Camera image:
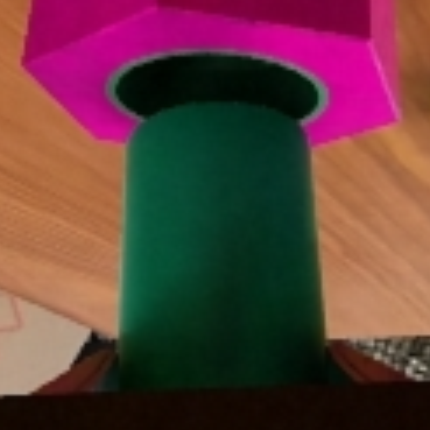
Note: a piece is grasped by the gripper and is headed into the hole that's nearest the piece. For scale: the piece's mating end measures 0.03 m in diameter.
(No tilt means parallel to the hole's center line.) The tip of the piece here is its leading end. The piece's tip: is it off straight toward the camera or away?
Away, by 6°.
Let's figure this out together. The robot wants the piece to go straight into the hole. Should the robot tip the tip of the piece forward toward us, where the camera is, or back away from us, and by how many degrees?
Forward toward us, 6 degrees.
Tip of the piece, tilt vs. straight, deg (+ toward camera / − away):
-6°
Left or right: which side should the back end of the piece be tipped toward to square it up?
Left
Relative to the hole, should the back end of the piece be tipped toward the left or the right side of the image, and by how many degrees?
Toward the left side, 3 degrees
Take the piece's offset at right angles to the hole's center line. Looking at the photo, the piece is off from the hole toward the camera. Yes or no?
No
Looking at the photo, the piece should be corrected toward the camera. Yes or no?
Yes
